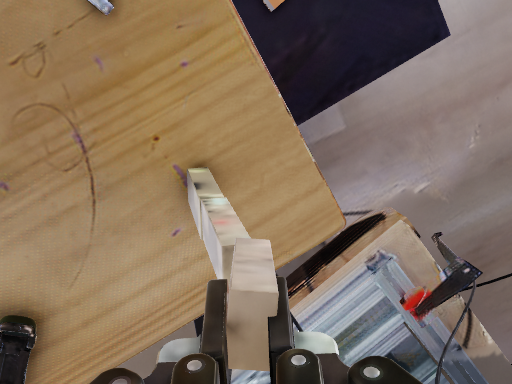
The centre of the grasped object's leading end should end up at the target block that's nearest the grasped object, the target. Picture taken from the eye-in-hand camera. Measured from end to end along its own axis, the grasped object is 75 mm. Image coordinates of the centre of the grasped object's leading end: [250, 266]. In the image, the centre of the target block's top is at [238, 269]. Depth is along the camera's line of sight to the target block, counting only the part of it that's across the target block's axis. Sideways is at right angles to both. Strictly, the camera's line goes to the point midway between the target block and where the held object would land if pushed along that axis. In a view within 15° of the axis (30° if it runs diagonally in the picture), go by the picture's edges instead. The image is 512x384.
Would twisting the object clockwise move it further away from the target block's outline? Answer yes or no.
Yes
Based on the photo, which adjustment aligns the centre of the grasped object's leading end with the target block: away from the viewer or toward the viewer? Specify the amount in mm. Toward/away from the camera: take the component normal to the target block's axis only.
away, 4.2 mm
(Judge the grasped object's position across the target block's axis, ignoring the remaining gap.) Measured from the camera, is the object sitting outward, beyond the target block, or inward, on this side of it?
Inward
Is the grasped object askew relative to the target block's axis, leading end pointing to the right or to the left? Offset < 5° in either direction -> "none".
right
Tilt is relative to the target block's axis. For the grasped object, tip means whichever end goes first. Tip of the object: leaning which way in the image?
Right
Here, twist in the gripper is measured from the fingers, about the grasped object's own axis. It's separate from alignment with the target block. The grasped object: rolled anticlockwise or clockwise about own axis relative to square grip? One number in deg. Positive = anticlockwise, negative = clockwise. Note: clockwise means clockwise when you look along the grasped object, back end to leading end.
-7
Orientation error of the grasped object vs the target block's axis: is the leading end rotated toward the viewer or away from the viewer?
away
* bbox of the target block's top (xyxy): [220, 242, 255, 296]
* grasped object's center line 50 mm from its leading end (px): [251, 302]
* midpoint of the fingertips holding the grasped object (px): [249, 302]
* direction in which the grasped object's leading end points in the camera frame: [-0.02, -0.12, 0.99]
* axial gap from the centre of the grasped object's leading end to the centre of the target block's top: 10.3 mm
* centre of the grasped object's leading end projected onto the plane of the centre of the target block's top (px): [246, 257]
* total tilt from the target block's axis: 15°
